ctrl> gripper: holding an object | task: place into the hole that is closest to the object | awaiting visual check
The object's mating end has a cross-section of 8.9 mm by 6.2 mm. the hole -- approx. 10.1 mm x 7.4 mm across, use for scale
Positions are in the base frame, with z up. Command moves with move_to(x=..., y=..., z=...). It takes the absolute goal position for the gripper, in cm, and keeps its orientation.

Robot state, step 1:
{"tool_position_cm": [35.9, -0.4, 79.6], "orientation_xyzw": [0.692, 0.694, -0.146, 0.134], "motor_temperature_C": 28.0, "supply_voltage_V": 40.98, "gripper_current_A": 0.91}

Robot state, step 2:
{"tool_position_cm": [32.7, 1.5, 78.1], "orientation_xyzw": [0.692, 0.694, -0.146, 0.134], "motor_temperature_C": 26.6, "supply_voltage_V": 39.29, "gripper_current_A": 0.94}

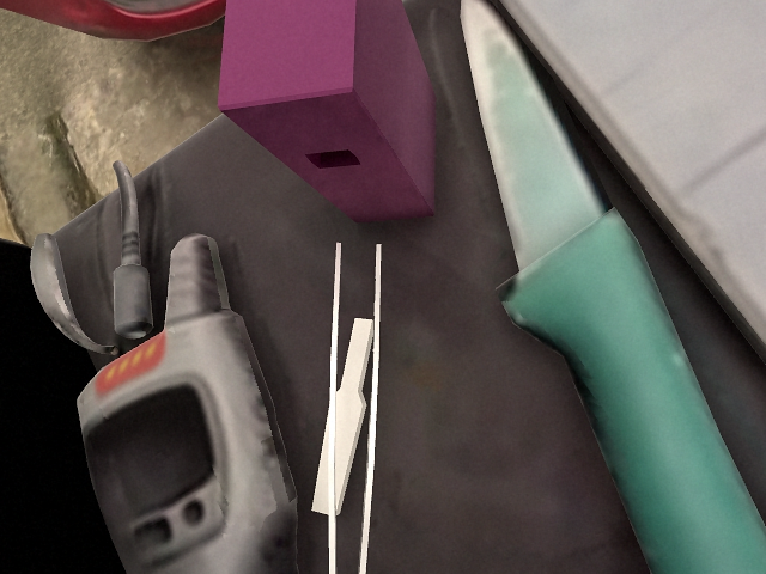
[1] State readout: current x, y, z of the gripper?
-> [32.7, 1.5, 78.1]
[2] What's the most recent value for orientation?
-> [0.692, 0.694, -0.146, 0.134]
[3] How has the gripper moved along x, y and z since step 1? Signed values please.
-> [-3.2, 1.9, -1.5]
